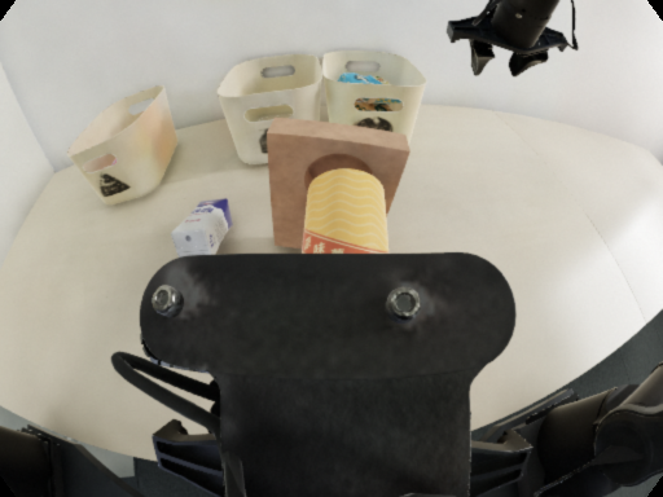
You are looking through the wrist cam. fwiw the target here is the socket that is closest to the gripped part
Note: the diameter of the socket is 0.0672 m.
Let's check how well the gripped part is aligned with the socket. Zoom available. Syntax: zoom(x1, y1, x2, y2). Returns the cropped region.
zoom(260, 110, 420, 270)
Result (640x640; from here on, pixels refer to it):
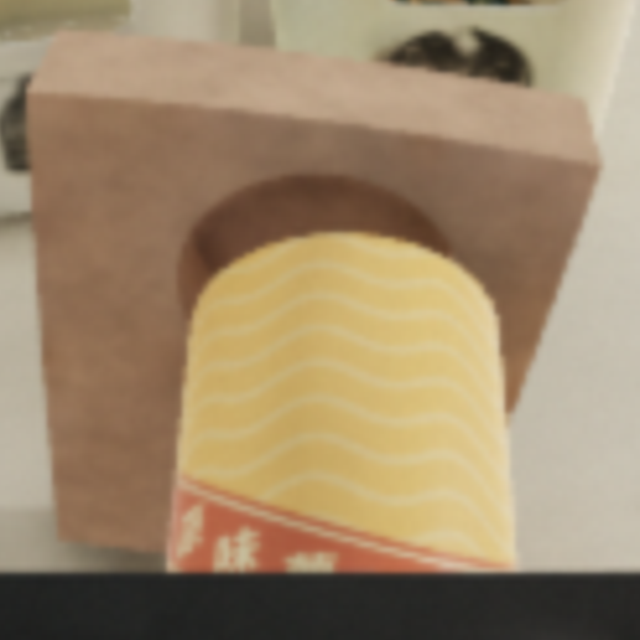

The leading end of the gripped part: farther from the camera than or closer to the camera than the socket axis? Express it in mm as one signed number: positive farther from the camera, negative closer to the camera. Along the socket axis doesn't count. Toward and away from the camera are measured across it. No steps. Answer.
-7.0

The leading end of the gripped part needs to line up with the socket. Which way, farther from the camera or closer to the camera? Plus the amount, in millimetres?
7.0 mm farther

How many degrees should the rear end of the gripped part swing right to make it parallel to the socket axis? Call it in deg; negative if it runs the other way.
-1.9

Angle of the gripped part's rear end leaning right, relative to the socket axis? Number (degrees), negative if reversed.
1.9

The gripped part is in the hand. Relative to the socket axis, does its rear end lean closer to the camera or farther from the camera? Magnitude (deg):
9.1° farther

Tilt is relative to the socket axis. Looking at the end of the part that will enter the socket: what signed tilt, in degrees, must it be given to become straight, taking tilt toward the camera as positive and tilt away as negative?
-9.1°

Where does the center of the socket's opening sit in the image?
[317, 290]

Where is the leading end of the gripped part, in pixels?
[344, 338]

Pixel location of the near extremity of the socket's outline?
[323, 173]

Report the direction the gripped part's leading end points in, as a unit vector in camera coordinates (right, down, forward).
[0.04, -0.89, 0.46]

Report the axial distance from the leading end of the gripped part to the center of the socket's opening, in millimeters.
24.2

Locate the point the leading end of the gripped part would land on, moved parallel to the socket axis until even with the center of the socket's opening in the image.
[347, 269]
